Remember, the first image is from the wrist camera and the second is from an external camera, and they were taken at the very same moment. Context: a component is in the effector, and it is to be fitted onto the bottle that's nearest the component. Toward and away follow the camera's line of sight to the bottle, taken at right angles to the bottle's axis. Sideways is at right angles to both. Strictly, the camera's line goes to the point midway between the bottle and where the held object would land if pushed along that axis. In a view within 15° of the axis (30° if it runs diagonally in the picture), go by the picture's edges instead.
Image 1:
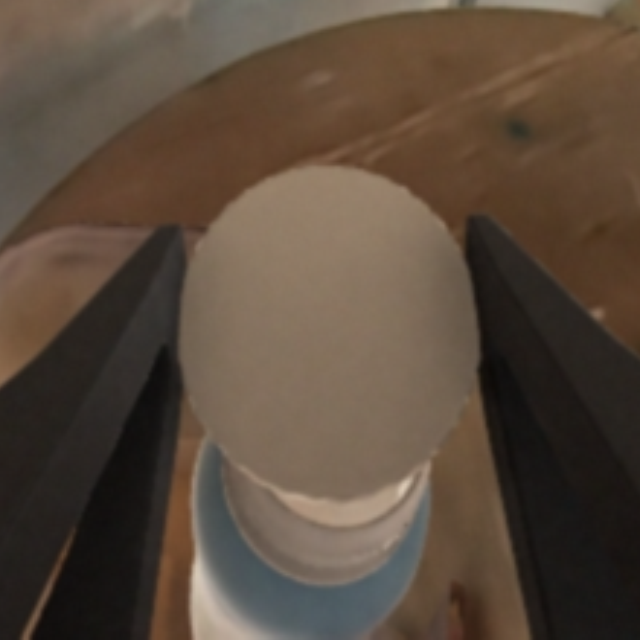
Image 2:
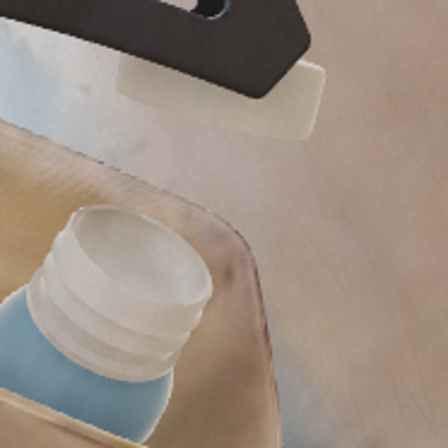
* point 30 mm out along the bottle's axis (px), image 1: [363, 337]
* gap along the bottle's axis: 33 mm
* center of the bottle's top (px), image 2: [143, 250]
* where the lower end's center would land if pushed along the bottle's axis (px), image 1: [304, 419]

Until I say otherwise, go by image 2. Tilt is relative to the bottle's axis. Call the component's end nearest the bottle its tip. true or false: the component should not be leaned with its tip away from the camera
false
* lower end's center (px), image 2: [211, 108]
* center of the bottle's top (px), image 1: [336, 415]

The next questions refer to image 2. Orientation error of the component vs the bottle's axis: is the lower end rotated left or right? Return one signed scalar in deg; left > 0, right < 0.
-15
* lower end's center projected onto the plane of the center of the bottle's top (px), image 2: [141, 236]
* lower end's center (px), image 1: [328, 332]
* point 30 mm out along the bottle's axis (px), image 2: [209, 133]
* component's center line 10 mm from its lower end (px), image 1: [327, 316]

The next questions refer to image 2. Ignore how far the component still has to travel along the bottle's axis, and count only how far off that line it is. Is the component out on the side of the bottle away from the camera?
Yes

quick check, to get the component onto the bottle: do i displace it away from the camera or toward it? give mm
toward the camera, 5 mm
